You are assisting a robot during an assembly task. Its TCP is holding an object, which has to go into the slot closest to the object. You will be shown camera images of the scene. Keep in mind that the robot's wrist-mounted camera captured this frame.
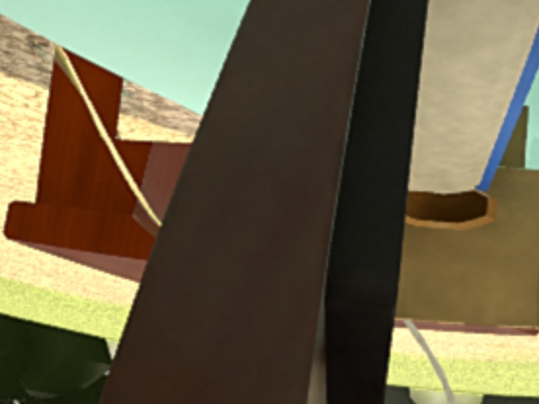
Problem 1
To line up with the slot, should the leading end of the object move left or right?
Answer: Right

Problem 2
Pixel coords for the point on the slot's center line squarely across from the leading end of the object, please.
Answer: (444, 206)

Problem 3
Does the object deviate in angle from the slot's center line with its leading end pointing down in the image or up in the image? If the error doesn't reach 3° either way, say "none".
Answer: Down

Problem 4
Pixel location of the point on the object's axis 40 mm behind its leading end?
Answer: (471, 57)

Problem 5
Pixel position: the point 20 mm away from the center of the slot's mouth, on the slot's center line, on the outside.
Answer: (446, 210)

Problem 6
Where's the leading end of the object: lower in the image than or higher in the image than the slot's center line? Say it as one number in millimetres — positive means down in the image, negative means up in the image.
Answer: -3.3

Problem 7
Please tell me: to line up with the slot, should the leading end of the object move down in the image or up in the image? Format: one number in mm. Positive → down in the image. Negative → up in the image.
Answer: 3.3

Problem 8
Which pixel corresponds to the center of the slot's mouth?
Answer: (444, 206)

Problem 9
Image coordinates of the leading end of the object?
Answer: (439, 181)

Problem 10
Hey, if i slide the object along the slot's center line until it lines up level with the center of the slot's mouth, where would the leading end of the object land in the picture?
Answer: (439, 181)

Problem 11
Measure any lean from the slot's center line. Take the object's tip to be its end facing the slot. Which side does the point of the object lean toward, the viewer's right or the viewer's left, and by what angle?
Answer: The viewer's left, 4°

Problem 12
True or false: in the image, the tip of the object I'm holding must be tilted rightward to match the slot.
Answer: True

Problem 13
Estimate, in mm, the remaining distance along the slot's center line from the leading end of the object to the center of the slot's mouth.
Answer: Can't tell exactly when looking along the axis: about 0 to 3 mm. A look from the side would settle it.
